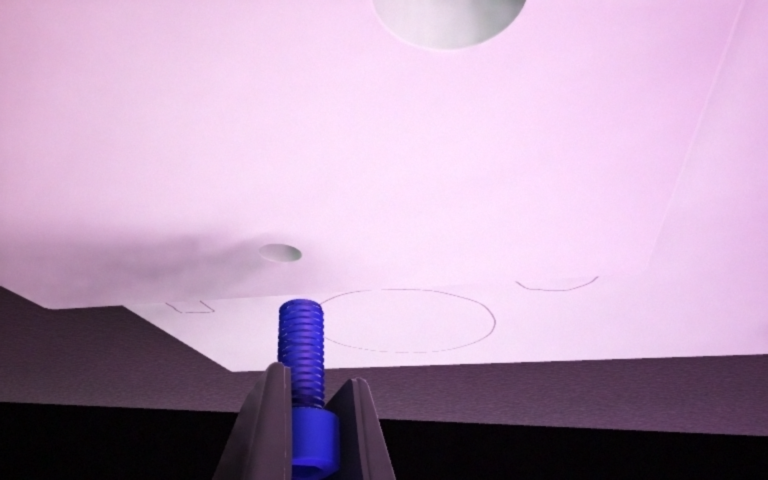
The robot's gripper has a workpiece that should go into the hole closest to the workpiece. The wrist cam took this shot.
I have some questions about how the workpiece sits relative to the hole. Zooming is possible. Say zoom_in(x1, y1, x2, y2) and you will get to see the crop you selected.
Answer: zoom_in(120, 50, 550, 480)
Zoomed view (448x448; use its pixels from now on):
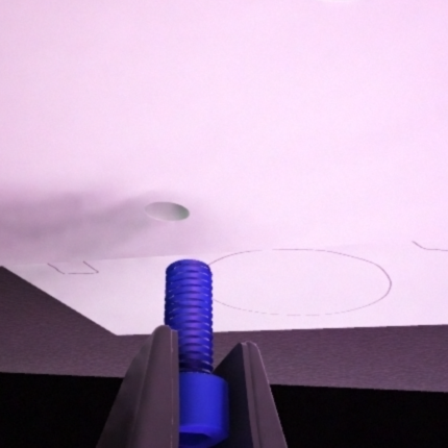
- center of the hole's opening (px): (166, 212)
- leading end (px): (189, 271)
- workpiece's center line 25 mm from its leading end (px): (186, 419)
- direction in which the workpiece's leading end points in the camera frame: [-0.07, -0.81, 0.59]
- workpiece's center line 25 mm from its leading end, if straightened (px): (173, 425)
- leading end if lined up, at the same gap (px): (157, 294)
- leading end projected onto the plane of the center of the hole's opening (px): (197, 182)

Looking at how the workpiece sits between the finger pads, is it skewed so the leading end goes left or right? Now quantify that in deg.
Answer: left, 1.5°

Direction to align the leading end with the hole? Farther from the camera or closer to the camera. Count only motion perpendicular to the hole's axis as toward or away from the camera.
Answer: farther

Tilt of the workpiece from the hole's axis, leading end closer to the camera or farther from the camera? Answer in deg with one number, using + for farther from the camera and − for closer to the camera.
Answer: 9.4

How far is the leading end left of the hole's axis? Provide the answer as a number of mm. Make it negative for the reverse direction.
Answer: -5.2
